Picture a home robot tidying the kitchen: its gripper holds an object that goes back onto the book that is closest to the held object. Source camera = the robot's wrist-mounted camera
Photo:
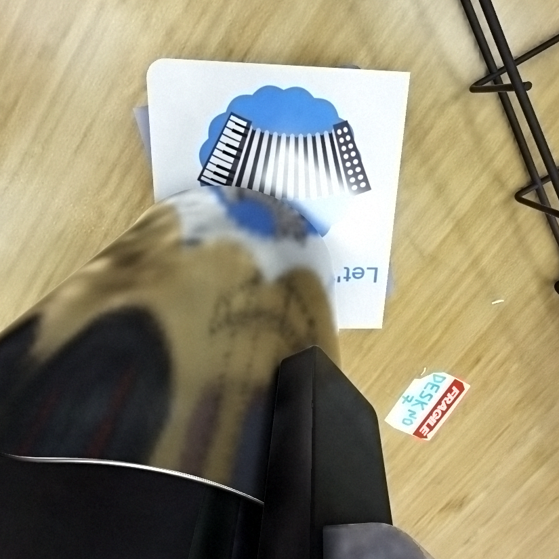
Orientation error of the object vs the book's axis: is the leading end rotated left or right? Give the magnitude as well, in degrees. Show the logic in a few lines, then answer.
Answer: Leading end at (228, 285)
50 mm back along its center line: (186, 405)
If it were straight, that would be at (207, 379)
The difference has a component of 19.8 px left
At about 4.38 px/mm, that's 19.8 / 4.38 = 4.5 mm
Its tail end leans asin(4.5 / 50) = 5° that way, so its leading end points right
Answer: 5° right

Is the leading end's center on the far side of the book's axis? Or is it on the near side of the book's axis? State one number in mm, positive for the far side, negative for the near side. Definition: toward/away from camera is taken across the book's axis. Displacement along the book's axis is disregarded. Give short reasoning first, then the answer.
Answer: Leading end at (228, 285), book at (278, 209)
Gap along the axis ≈ 11.4 mm
Pushed straight on, it lands at (231, 272)
Its miss has a component of 66.9 px to the far side
Scale that way ≈ 2.52 px/mm
Offset = 66.9 / 2.52 = 26.5 mm
Answer: +26.5

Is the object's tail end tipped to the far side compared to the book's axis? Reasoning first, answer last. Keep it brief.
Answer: Leading end at (228, 285)
50 mm back along its center line: (186, 405)
If it were straight, that would be at (207, 379)
The difference has a component of 29.9 px to the far side
At about 3.62 px/mm, that's 29.9 / 3.62 = 8.3 mm
Its tail end leans asin(8.3 / 50) = 10° that way, so its leading end points to the near side
Answer: yes
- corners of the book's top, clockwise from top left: (144, 56), (412, 69), (383, 329), (161, 330)
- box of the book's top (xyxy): [144, 56, 412, 330]
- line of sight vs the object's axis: 36°
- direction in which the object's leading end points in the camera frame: [0.04, -0.42, 0.91]
